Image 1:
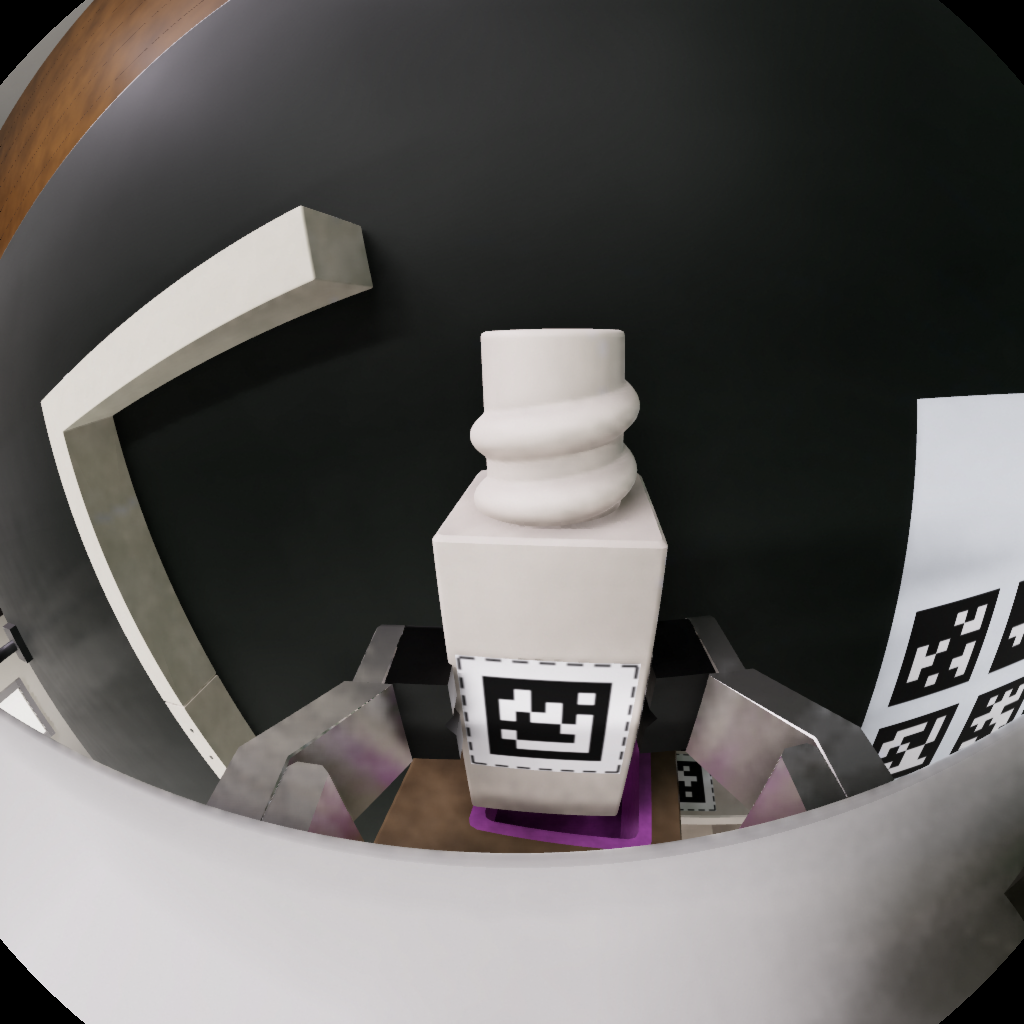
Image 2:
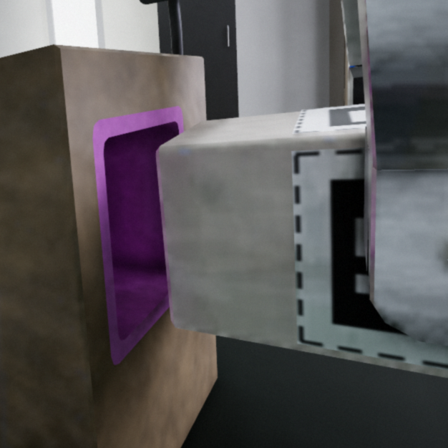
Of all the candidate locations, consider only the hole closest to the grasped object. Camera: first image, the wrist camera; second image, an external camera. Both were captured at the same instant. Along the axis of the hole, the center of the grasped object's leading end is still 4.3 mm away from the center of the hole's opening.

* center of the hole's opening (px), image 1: [569, 773]
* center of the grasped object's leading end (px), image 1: [550, 760]
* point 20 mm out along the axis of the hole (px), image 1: [580, 717]
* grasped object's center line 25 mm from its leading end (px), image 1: [552, 682]
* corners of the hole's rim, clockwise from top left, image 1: [513, 714], [638, 730], [638, 839], [482, 819]
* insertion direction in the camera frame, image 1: [-0.04, 0.93, 0.38]
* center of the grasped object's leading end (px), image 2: [186, 213]
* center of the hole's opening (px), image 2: [152, 219]
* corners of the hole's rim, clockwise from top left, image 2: [102, 139], [178, 120], [186, 274], [119, 345]
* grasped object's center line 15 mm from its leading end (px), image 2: [285, 216]
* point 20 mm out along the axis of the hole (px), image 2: [285, 228]
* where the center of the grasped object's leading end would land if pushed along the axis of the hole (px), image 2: [162, 212]
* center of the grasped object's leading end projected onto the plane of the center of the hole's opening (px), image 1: [548, 770]
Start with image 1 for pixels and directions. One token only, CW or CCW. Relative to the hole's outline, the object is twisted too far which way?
CCW
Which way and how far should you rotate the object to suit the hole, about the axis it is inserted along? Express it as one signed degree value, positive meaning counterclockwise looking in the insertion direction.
-3°
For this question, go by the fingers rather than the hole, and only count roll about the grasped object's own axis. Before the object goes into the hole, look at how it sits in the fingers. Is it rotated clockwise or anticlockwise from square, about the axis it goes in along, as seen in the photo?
It's rotated clockwise from square.
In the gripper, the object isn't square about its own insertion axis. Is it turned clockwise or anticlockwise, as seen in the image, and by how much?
clockwise, 7°
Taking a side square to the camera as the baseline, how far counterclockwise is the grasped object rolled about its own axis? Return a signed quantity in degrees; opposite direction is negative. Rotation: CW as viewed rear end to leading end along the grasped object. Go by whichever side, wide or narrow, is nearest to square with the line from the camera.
-3
